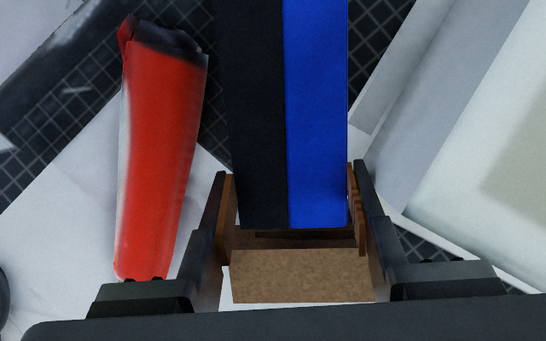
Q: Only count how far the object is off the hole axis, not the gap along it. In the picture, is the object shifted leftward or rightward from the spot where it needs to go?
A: It's shifted leftward.
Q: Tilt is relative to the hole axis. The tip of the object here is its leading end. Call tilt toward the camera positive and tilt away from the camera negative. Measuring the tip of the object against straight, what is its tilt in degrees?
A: +5°
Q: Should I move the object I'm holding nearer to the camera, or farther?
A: I should move it farther.
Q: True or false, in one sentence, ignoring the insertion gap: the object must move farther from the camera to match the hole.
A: True, it must move farther from the camera.
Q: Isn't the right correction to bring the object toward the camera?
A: No
